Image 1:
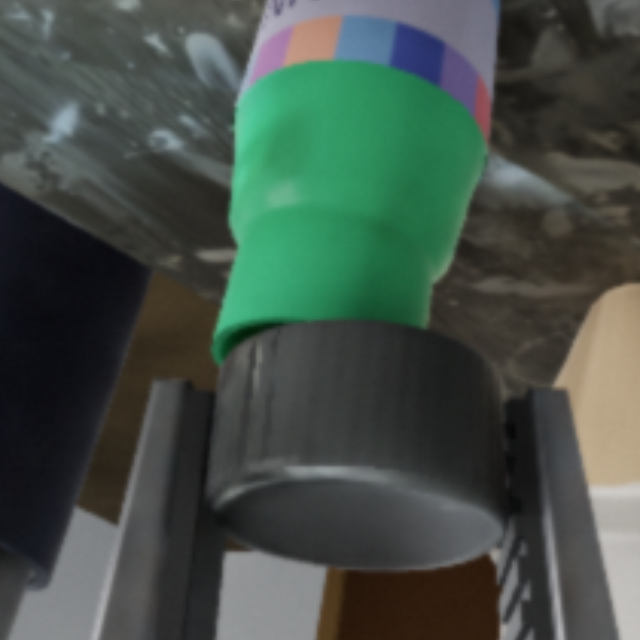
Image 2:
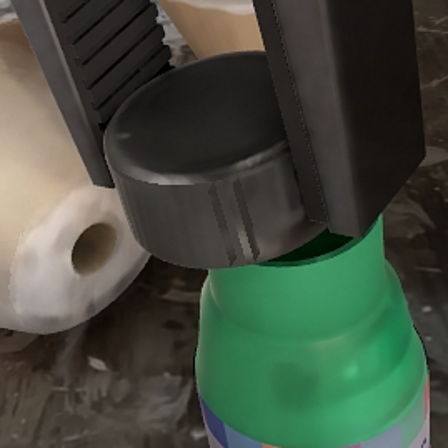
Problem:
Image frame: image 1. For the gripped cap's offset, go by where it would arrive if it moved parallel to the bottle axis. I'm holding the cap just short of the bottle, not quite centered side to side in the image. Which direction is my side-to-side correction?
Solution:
Leftward.
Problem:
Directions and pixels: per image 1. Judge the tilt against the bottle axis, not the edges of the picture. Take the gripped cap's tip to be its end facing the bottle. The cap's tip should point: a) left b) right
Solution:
b
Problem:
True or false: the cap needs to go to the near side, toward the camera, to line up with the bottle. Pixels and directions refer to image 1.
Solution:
False
